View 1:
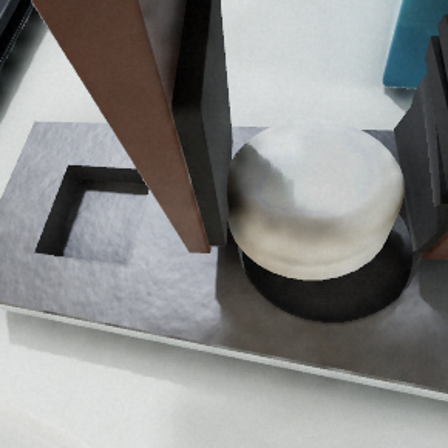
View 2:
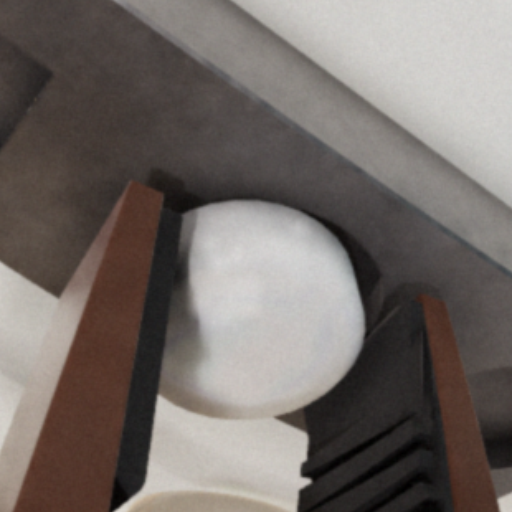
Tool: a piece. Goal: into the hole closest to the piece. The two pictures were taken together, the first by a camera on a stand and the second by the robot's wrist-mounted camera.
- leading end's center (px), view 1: (305, 214)
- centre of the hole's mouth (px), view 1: (325, 234)
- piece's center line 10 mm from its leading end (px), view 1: (311, 179)
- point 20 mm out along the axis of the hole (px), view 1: (332, 184)
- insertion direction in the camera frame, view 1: [0.22, 0.36, 0.91]
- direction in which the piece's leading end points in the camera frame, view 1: [0.11, 0.56, 0.82]
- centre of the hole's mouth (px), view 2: (259, 292)
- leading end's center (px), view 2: (241, 290)
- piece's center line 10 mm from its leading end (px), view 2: (245, 338)
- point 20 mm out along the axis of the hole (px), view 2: (239, 402)
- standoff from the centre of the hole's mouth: 3.9 mm
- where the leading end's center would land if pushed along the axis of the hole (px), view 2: (245, 270)
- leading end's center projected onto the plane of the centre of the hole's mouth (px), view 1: (305, 222)
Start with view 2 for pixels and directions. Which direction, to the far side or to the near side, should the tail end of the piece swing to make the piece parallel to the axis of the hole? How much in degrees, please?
10° to the far side
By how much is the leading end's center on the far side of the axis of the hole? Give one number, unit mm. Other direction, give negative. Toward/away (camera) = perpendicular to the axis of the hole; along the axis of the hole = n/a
-4.2
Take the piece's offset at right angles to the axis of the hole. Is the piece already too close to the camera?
Yes
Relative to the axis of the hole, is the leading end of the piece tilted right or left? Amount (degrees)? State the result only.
10° left
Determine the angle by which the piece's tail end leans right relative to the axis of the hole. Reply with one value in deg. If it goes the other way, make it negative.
10
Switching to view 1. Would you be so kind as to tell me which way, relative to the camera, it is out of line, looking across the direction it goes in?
Away from the camera
